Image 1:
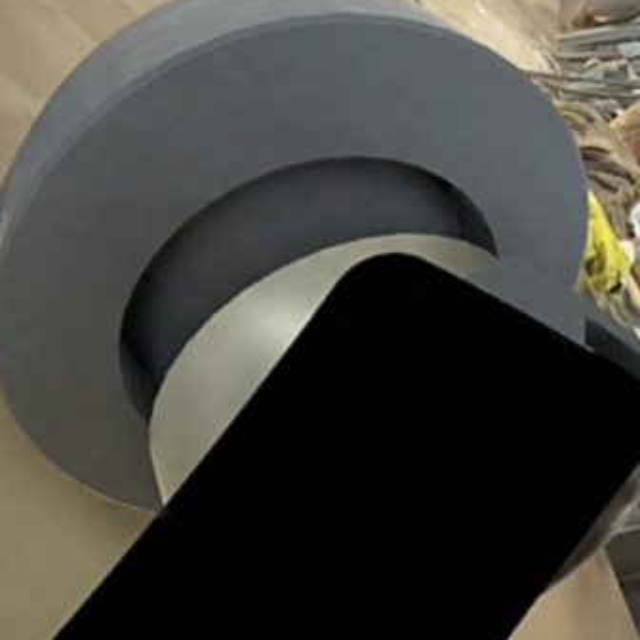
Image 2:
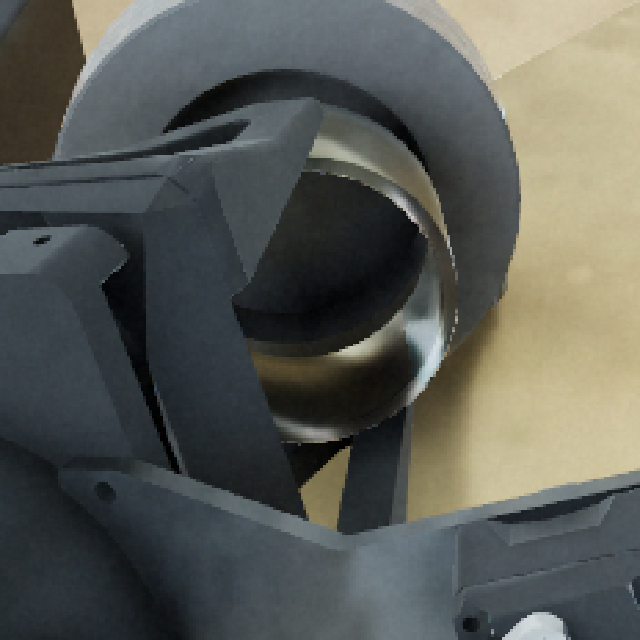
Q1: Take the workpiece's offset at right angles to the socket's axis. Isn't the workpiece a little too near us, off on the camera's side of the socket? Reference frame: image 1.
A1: No

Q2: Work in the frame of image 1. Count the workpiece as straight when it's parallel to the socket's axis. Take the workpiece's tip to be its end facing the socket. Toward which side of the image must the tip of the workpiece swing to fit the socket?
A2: Right
